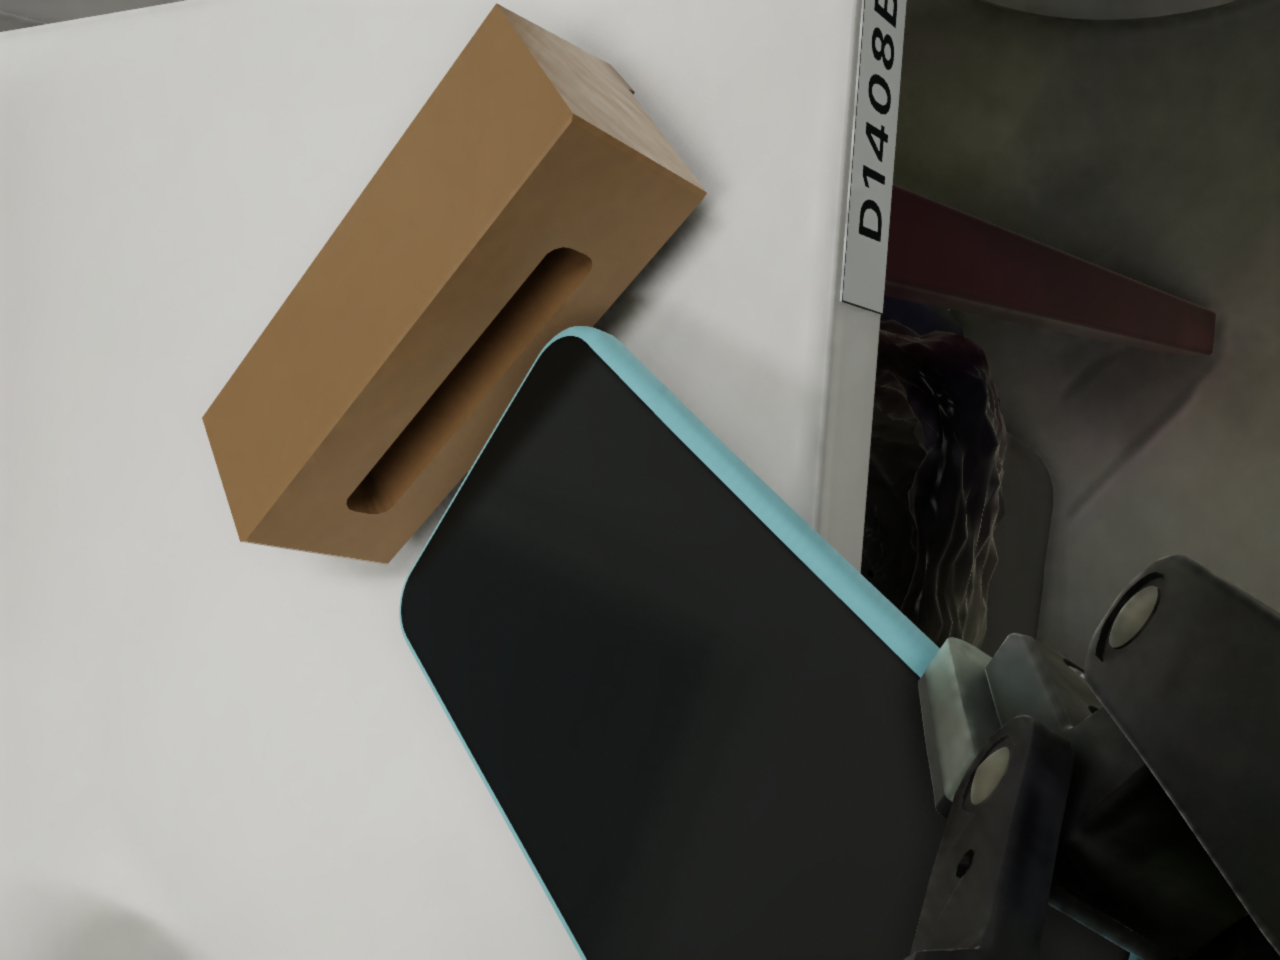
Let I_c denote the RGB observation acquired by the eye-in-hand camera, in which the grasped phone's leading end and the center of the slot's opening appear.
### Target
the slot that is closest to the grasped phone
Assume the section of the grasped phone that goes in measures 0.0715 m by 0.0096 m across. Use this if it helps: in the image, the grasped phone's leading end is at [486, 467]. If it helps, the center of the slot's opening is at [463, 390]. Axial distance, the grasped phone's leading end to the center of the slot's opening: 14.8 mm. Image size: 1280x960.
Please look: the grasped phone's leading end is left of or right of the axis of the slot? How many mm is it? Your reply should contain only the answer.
Left, 2.5 mm
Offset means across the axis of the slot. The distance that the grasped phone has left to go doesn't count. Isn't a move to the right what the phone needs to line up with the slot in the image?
Yes
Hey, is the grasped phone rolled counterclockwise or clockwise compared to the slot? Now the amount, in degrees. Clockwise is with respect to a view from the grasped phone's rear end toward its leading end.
Counterclockwise, 1°
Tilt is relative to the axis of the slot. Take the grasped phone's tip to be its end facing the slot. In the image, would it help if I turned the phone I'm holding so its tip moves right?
Yes
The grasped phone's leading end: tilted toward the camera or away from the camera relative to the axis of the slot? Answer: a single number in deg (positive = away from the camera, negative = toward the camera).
+12
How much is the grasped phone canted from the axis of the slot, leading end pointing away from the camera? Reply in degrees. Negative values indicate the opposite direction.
+12
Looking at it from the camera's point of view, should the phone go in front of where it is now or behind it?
front
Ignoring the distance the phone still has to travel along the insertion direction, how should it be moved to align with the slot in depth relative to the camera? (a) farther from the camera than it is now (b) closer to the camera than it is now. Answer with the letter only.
b
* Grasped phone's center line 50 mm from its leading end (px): [608, 630]
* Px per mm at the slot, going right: 5.2
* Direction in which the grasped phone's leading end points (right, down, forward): [-0.49, -0.54, 0.69]
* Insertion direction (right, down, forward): [-0.42, -0.73, 0.55]
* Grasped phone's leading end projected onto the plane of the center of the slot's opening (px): [460, 414]
